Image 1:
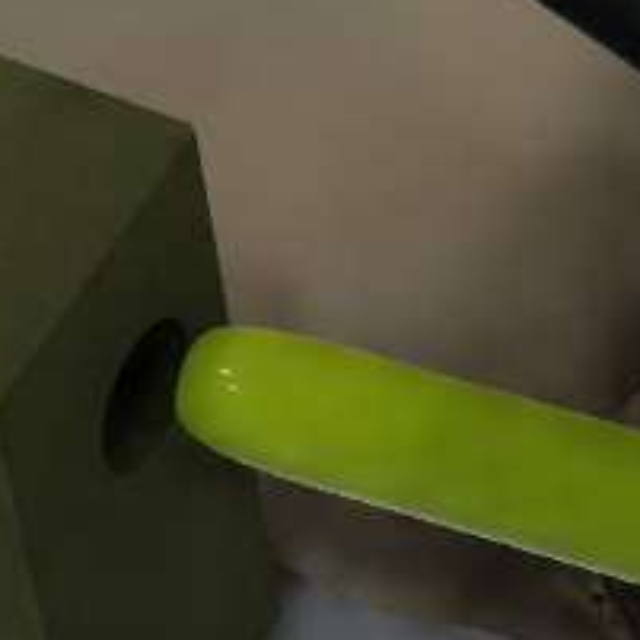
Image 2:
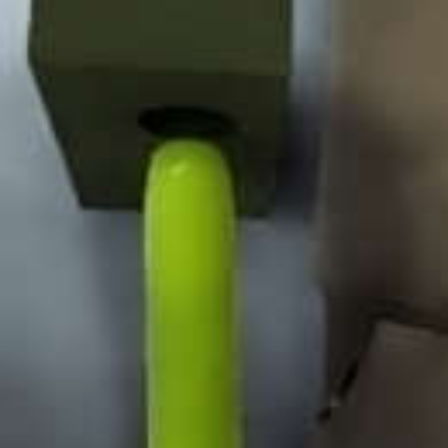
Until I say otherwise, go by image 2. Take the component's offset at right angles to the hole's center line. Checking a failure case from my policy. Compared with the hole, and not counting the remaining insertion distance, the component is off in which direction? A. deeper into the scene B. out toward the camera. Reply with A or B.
B
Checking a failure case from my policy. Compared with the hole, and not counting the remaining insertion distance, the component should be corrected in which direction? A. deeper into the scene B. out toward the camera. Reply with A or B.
A
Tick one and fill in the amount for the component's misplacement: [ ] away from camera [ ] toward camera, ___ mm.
Toward camera, 4.8 mm
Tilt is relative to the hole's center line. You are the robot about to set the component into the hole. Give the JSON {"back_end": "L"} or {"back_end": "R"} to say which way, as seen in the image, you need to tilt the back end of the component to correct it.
{"back_end": "L"}
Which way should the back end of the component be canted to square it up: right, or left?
It should be canted left.
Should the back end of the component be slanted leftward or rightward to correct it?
It should be slanted leftward.
